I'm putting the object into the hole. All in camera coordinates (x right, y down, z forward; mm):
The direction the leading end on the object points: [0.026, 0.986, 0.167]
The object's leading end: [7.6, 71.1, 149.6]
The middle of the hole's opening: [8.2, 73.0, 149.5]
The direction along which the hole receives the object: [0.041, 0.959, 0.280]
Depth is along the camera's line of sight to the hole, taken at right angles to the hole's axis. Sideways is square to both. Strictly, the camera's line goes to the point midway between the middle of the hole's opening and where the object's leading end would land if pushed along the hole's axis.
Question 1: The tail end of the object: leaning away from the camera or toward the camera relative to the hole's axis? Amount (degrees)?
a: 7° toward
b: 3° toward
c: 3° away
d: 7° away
d

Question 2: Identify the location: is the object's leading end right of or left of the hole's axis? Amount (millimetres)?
left, 1 mm

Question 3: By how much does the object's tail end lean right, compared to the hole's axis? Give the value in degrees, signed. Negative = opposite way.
1

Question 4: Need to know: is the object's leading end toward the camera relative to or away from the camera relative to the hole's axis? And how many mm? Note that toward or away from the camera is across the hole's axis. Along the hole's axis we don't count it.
away, 1 mm
